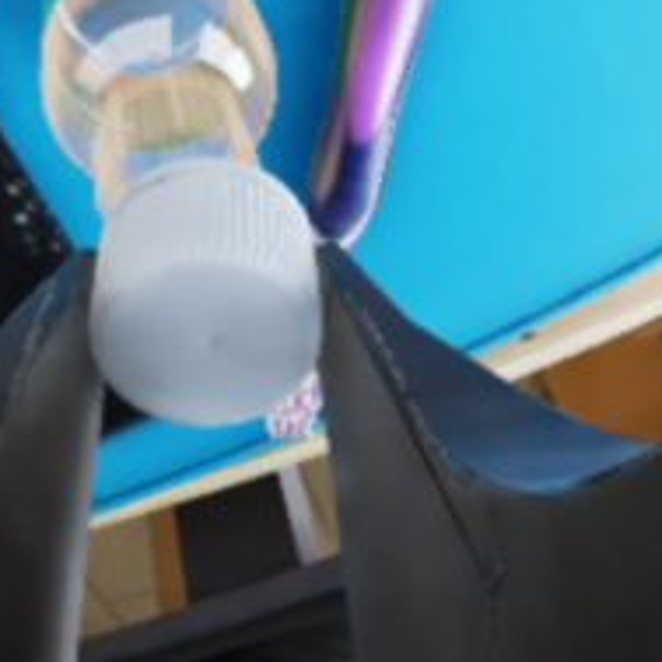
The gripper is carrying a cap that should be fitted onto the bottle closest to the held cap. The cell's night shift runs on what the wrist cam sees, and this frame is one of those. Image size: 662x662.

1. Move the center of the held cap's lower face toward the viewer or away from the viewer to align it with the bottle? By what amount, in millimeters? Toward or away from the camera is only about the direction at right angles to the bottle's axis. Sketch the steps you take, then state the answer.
Leading end at (206, 248), bottle at (183, 202)
Gap along the axis ≈ 5.4 mm
Pushed straight on, it lands at (202, 228)
Its miss has a component of 29.3 px away from the viewer
Scale that way ≈ 5.36 px/mm
Offset = 29.3 / 5.36 = 5.5 mm
Answer: Toward, 5.5 mm

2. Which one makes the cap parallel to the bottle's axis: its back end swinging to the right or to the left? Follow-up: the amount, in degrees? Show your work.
Leading end at (206, 248)
20 mm back along its center line: (205, 331)
If it were straight, that would be at (226, 333)
The difference has a component of 20.1 px to the left
At about 7.44 px/mm, that's 20.1 / 7.44 = 2.7 mm
Its back end leans asin(2.7 / 20) = 8° that way, so its leading end points to the right
Answer: Right, 8°

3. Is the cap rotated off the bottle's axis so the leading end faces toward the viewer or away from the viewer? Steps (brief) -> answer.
If it were straight, the cap would be seen about 36° from end-on
It's seen about 34° from end-on
Its back end leans 36 - 34 = 2° toward the viewer, so its leading end points away from the viewer
Answer: Away

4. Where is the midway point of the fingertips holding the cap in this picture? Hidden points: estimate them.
(205, 236)

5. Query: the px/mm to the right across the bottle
6.6
